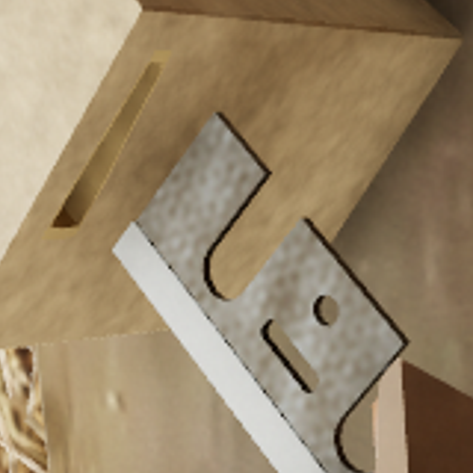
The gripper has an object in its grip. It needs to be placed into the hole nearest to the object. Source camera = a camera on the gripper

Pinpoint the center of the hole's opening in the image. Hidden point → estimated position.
(110,147)

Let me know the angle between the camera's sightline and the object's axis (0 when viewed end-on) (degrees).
63°

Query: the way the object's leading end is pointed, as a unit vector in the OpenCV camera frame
[-0.60, -0.69, 0.41]

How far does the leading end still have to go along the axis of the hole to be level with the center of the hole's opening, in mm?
8 mm

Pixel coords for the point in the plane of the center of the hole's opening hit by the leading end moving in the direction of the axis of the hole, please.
(131,142)

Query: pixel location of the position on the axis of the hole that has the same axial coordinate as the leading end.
(145,187)

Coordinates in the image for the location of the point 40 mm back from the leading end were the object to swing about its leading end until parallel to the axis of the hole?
(364,404)

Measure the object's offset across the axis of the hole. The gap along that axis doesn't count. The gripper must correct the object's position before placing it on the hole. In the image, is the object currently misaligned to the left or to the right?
To the right

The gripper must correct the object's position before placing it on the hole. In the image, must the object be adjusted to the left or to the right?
To the left

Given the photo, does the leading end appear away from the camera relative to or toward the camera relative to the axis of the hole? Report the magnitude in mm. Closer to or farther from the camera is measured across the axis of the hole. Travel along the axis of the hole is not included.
away, 2 mm

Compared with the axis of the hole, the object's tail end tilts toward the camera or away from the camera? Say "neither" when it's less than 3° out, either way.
away

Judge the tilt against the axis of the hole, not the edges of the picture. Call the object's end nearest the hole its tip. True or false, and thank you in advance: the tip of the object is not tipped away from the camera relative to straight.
True
